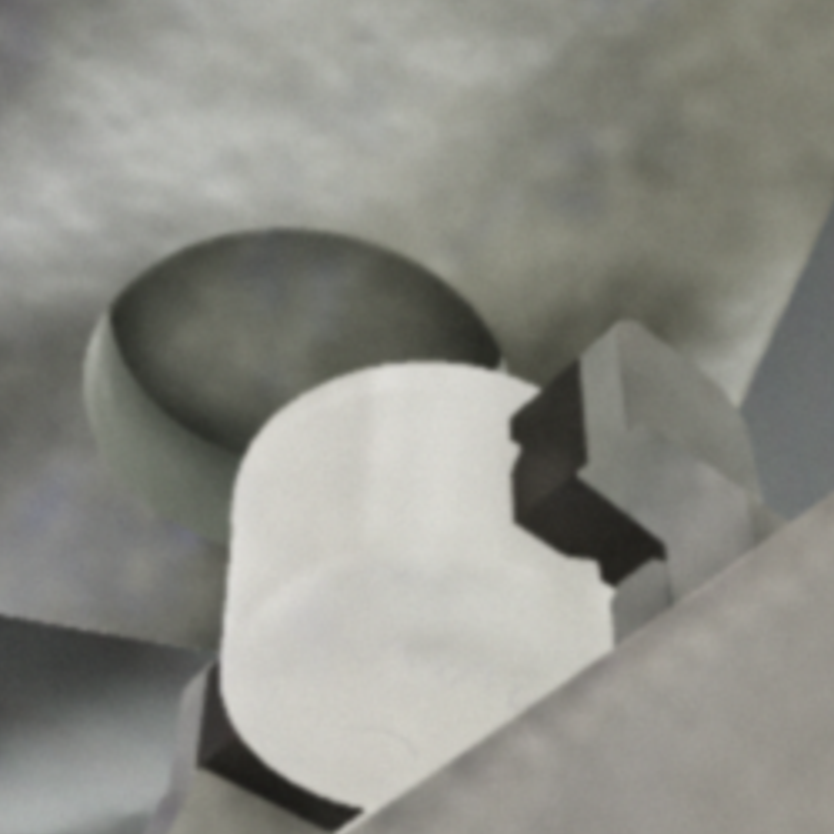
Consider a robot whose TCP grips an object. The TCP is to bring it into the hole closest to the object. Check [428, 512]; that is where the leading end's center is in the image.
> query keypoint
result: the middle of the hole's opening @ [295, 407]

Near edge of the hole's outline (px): [303, 228]
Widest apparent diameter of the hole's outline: 428 px
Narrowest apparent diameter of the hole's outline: 327 px
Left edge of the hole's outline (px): [83, 392]
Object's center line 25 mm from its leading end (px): [425, 697]
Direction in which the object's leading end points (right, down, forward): [0.01, -0.70, 0.71]
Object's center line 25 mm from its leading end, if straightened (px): [423, 697]
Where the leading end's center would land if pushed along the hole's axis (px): [429, 470]
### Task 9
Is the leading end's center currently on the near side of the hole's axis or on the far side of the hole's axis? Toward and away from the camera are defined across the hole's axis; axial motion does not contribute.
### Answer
Far side
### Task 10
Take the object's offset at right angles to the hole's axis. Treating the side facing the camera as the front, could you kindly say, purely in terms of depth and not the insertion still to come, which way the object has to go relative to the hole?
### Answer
Toward the front
